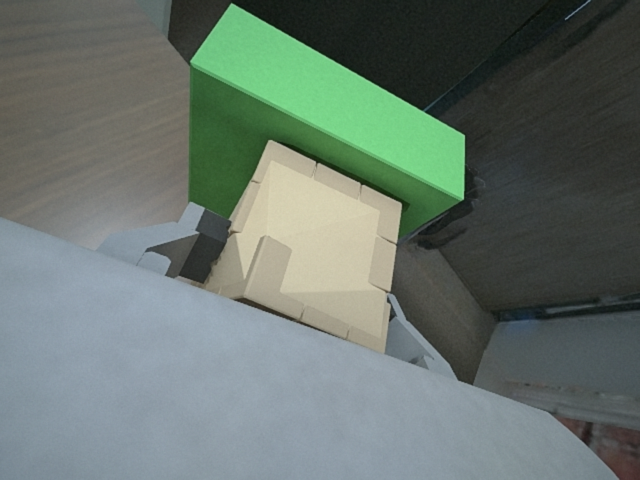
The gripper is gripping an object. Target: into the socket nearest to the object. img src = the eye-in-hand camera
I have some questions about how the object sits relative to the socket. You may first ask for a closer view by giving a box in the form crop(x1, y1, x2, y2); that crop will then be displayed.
crop(200, 60, 540, 400)
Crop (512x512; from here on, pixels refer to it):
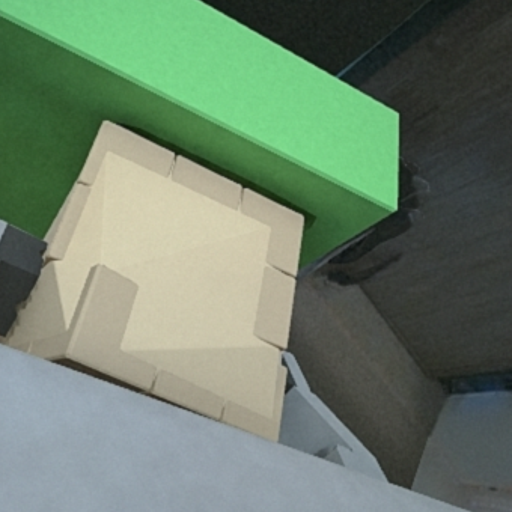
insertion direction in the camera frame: [0.23, -0.86, 0.46]
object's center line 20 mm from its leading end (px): (151,280)
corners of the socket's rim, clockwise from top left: (112,114), (326,216), (223,290), (69,228)
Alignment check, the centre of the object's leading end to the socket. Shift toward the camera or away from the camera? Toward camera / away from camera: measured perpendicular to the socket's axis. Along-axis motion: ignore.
away
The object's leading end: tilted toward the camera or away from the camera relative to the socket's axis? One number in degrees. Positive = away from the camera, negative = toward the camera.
-1
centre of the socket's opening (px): (180,223)
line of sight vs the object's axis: 58°
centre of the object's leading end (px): (169,219)
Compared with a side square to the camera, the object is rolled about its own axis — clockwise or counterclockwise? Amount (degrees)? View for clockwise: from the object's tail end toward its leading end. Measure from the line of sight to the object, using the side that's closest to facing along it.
13° clockwise
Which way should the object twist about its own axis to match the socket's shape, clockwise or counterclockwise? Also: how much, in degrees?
1° counterclockwise
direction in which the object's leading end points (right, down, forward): [0.23, -0.86, 0.45]
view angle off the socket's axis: 57°
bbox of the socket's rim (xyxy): [69, 114, 326, 290]
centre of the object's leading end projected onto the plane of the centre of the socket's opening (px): (171,212)
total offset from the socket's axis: 5.7 mm
